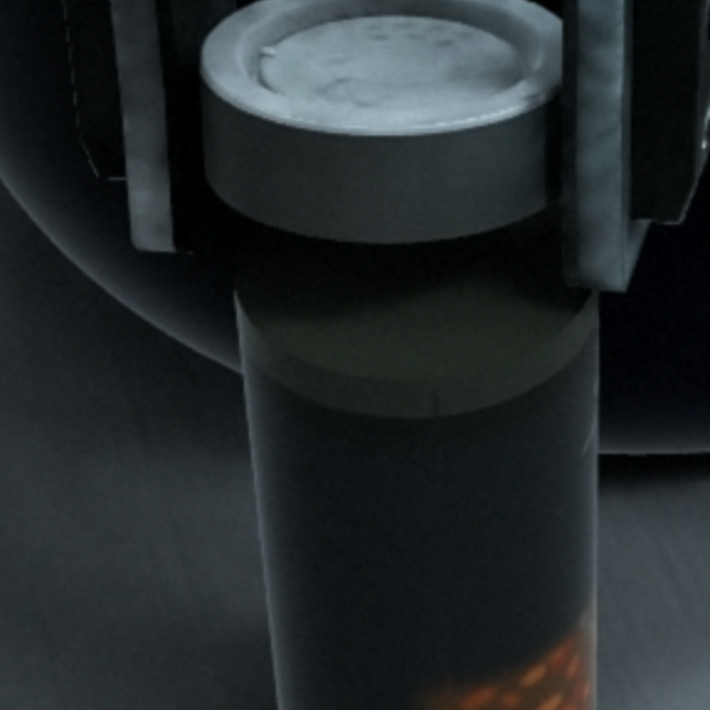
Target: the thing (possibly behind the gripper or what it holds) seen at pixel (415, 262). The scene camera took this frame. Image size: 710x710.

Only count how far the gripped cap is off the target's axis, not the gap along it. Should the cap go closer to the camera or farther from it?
Closer

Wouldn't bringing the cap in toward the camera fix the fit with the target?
Yes

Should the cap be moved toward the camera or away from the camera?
toward the camera

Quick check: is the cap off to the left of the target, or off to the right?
It's off to the left.

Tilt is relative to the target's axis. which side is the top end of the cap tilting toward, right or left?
right

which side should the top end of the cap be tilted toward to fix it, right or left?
left

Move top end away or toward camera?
toward

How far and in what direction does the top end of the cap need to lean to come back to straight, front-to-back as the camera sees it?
10° toward the camera
